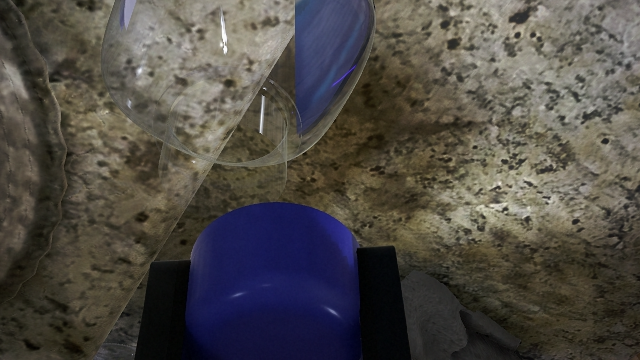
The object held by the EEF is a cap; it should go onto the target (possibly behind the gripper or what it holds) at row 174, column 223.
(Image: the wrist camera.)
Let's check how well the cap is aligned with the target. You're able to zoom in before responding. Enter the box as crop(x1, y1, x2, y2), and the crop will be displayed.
crop(70, 10, 420, 360)
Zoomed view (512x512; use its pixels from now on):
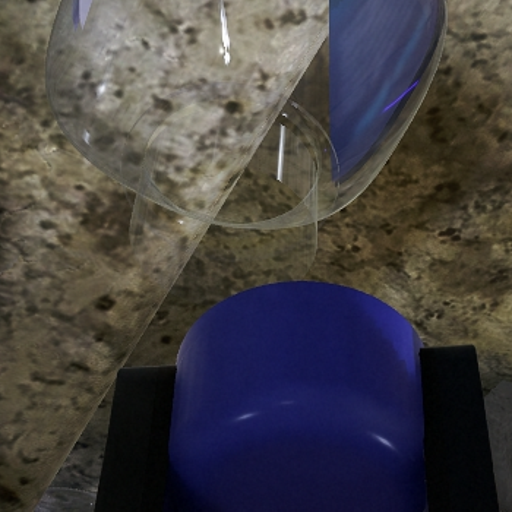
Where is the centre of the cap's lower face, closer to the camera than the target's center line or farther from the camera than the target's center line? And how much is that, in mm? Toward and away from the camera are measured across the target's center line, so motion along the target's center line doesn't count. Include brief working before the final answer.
Leading end at (302, 373), target at (223, 240)
Gap along the axis ≈ 20.8 mm
Pushed straight on, it lands at (305, 264)
Its miss has a component of 18.7 px farther from the camera
Scale that way ≈ 5.54 px/mm
Offset = 18.7 / 5.54 = 3.4 mm
So: 3.4 mm farther
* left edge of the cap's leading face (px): (176, 366)
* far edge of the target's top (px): (221, 308)
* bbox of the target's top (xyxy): [128, 164, 317, 308]
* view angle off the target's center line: 40 degrees
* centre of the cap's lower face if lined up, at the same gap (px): (211, 349)
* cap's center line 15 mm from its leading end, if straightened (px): (300, 469)
